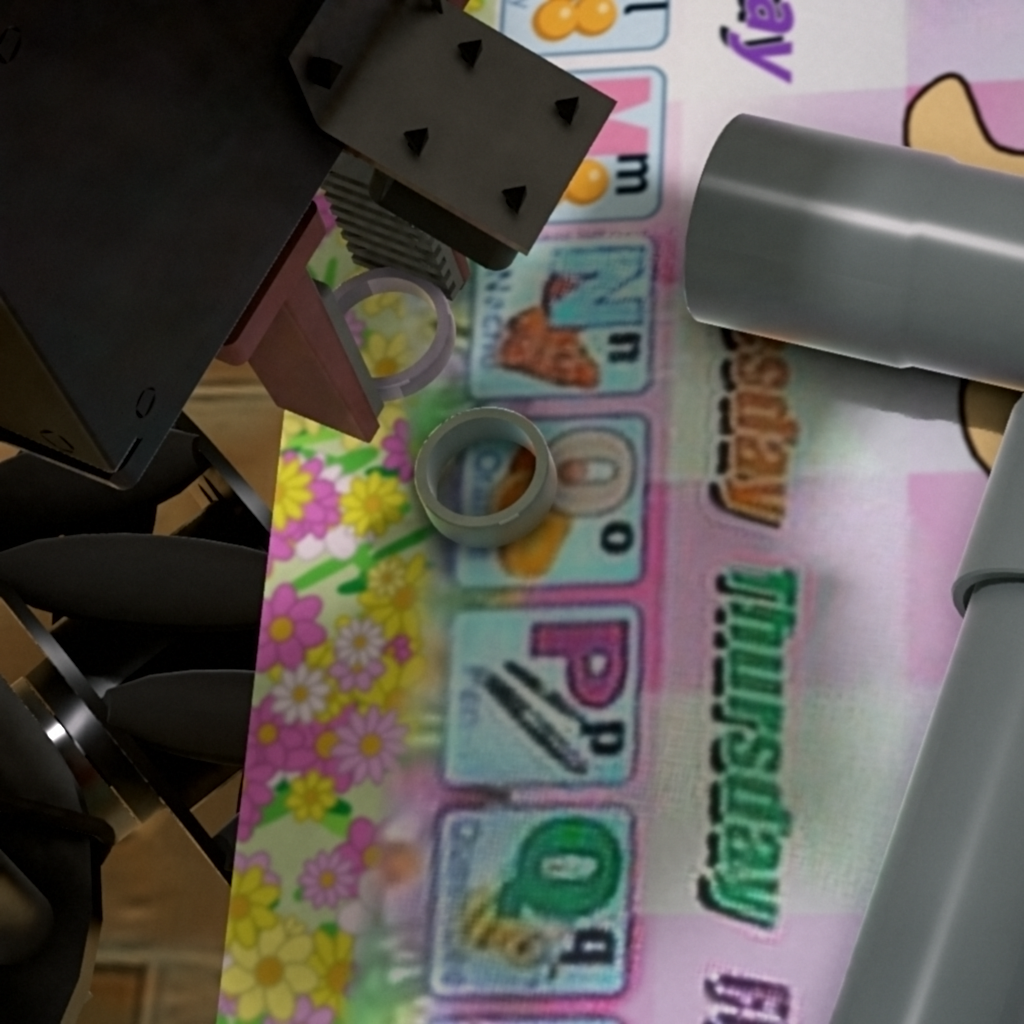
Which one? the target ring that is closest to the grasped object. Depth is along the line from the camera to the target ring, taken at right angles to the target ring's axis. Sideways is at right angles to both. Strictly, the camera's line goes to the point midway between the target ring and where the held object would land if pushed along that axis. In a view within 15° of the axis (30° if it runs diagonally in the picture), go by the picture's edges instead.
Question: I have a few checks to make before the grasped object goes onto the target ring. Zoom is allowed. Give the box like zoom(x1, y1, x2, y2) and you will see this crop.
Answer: zoom(280, 210, 640, 570)
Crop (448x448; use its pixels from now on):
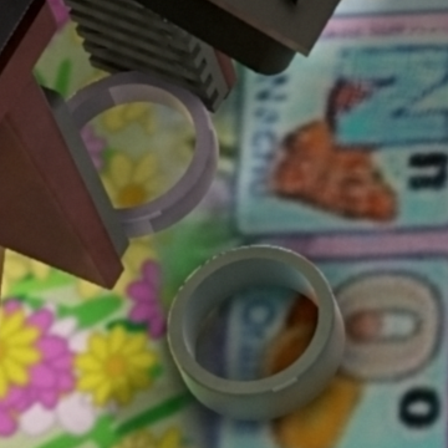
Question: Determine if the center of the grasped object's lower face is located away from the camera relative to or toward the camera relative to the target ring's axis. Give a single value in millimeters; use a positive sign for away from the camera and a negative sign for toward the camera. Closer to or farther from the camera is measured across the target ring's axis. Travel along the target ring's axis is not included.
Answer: 11.9
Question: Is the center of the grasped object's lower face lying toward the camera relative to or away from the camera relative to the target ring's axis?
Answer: away
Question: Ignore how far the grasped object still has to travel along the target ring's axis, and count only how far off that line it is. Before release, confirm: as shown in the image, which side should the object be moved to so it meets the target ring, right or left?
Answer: Right
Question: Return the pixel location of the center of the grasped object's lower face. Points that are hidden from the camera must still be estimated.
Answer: (133, 163)
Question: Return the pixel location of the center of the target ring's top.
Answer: (250, 319)
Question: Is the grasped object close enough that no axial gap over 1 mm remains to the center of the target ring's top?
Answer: no
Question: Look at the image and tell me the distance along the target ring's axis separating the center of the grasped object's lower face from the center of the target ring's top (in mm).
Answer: 31.4 mm
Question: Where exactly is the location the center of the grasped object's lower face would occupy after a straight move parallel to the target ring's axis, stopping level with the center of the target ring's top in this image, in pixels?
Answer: (182, 271)
